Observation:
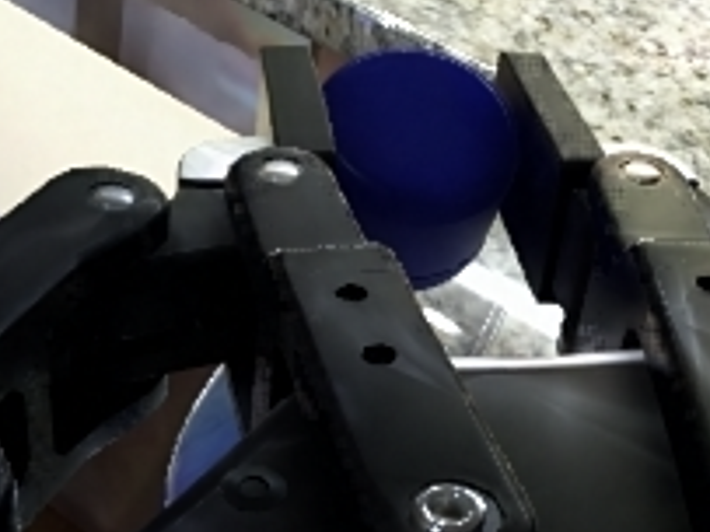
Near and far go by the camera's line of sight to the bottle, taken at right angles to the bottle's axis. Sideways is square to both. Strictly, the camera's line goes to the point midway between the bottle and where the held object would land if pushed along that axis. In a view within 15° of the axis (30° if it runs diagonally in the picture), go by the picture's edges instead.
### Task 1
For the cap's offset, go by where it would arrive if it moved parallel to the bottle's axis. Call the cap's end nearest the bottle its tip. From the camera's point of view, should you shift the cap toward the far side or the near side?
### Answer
The near side
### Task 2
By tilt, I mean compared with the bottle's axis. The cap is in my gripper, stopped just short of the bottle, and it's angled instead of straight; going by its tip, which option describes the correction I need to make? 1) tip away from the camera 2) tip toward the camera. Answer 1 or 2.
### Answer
2
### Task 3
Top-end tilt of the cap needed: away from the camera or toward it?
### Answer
The top end needs tilting 12° away from the camera.
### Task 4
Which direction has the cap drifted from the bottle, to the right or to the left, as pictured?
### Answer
It has drifted to the left.
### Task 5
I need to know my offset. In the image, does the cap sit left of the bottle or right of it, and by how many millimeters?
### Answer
Left of it, 10 mm
